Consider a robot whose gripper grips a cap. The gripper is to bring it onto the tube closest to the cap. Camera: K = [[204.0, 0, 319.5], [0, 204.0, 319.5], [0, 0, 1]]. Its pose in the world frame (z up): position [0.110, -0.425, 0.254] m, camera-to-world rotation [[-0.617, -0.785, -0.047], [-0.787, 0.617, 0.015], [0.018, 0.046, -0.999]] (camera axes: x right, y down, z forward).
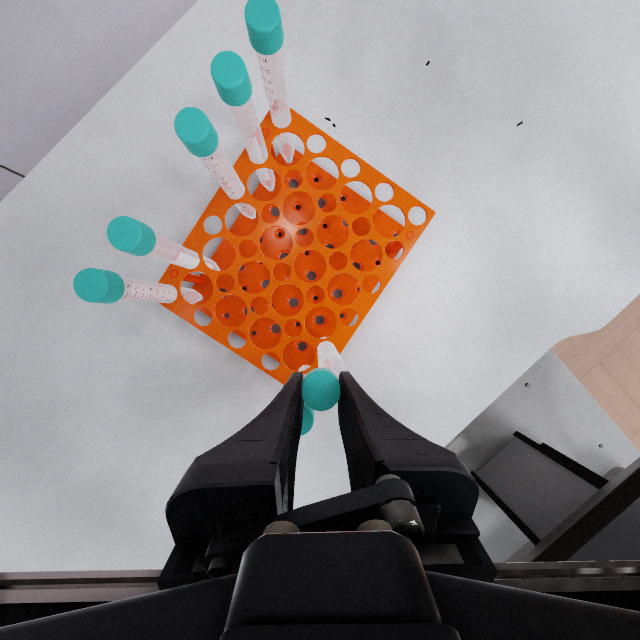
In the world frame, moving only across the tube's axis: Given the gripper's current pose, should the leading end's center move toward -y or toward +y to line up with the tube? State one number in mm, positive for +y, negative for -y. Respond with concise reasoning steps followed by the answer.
Move to the right ≈ 8.1 mm, along [-0.49, -0.87, 0.00]
Move away from the viewer ≈ -5.3 mm, along [-0.87, 0.49, 0.00]
y: 8.1 × -0.87 + -5.3 × 0.49 = -9.6 mm
Answer: -9.6
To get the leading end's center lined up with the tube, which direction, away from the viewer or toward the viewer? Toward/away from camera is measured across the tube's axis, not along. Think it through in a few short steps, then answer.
Leading end at (320, 386), tube at (332, 369)
Gap along the axis ≈ 10.7 mm
Pushed straight on, it lands at (320, 380)
Its miss has a component of 8.6 px away from the viewer
Scale that way ≈ 1.61 px/mm
Offset = 8.6 / 1.61 = 5.3 mm
Answer: toward
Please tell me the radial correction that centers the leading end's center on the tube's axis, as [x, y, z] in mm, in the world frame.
[0.7, -9.7, 0.0]
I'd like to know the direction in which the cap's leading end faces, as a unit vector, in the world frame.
[-0.13, 0.09, -0.99]
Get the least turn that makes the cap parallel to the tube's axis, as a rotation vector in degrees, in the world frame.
[-5, -7, 0]
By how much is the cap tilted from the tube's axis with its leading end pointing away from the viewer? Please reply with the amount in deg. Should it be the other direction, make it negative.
+9
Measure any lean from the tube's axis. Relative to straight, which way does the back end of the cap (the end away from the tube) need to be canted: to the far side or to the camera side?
Far side
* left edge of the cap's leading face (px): (301, 389)
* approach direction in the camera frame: [-0.02, -0.05, 1.00]
